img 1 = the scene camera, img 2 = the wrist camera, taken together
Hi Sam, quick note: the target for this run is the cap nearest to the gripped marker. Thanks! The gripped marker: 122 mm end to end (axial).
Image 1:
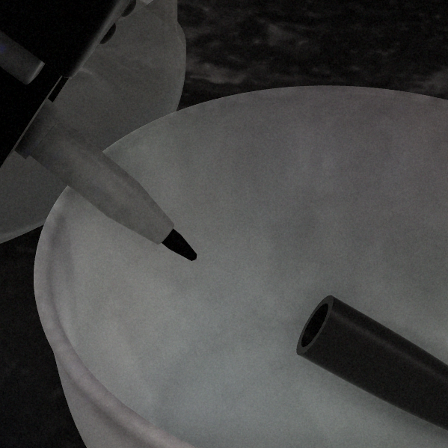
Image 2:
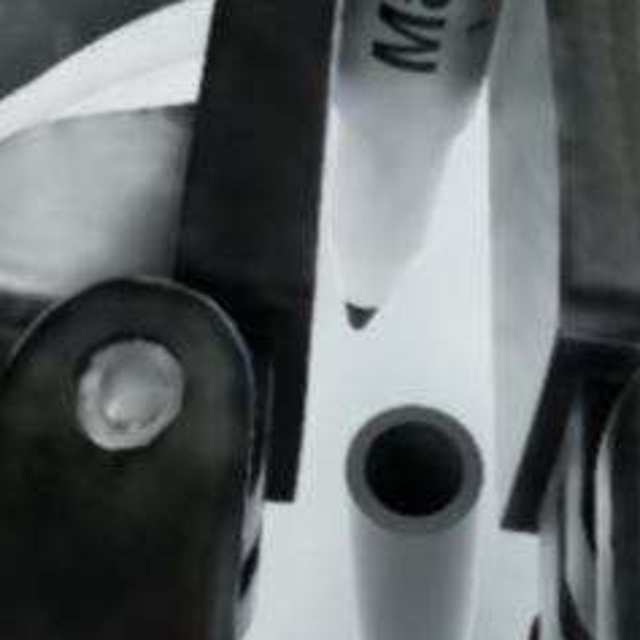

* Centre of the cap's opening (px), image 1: [314, 325]
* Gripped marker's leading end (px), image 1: [196, 259]
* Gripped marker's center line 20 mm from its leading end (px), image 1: [110, 189]
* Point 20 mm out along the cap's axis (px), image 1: [223, 273]
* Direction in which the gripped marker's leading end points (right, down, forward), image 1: [0.77, 0.62, 0.17]
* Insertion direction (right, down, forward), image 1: [0.86, 0.48, 0.18]
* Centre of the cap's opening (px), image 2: [414, 468]
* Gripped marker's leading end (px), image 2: [357, 324]
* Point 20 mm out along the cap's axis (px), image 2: [414, 338]
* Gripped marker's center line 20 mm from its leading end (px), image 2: [382, 195]
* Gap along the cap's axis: 27 mm
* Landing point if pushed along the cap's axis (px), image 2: [362, 502]
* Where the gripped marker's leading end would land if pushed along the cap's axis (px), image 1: [321, 329]

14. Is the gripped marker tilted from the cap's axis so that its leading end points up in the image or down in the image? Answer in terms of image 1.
Down

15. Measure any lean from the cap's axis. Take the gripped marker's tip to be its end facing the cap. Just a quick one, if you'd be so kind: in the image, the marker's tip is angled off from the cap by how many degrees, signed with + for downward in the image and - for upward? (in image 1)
+10°

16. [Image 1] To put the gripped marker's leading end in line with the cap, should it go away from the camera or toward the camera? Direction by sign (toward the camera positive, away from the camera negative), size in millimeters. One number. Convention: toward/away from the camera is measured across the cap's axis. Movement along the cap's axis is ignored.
-6

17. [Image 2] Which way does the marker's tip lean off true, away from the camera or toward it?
Away

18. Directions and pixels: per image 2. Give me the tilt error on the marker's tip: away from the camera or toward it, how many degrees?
Away from the camera, 7°

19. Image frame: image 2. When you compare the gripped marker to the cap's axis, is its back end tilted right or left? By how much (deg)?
Right, 6°

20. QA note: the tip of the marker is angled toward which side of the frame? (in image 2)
Left
